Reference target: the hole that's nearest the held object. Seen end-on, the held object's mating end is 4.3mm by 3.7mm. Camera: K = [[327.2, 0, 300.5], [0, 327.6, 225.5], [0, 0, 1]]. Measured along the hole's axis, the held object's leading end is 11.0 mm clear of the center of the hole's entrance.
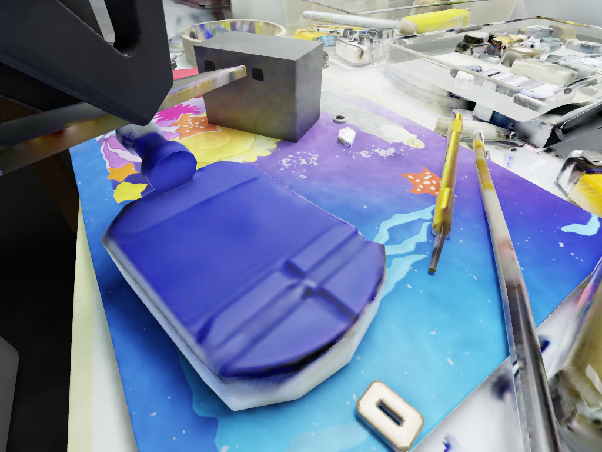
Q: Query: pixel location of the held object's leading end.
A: [244, 69]
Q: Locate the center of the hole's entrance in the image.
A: [257, 74]
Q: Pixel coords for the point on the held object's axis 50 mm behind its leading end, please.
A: [160, 96]
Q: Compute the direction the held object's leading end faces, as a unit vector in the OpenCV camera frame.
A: [0.30, -0.52, 0.80]
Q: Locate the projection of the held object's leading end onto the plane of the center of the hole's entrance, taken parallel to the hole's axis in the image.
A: [258, 62]
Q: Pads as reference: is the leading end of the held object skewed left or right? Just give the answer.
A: Left
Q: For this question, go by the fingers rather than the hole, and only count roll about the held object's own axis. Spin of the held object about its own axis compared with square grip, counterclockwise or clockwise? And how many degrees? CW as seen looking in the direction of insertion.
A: Hard to tell from this view: somewhere between 11° clockwise and 18° counterclockwise. A closer look or another angle would help.
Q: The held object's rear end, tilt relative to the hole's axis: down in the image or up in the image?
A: Up
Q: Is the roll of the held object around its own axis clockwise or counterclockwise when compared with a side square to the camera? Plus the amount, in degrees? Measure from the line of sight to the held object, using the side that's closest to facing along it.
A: Hard to tell from this view: probably between 24° clockwise and 4° counterclockwise. I'd look again from closer, or from another side.
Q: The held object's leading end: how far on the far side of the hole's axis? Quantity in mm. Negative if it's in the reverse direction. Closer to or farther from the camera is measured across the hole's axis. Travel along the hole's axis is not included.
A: -3.1
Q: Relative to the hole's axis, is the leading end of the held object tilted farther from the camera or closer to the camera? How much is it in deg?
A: Farther, 10°
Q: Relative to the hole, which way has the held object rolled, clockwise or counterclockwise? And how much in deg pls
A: Can't tell exactly from this view: somewhere between 10° clockwise and 18° counterclockwise. I'd look again from closer, or from another side.
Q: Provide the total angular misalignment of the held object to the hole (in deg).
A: 11°
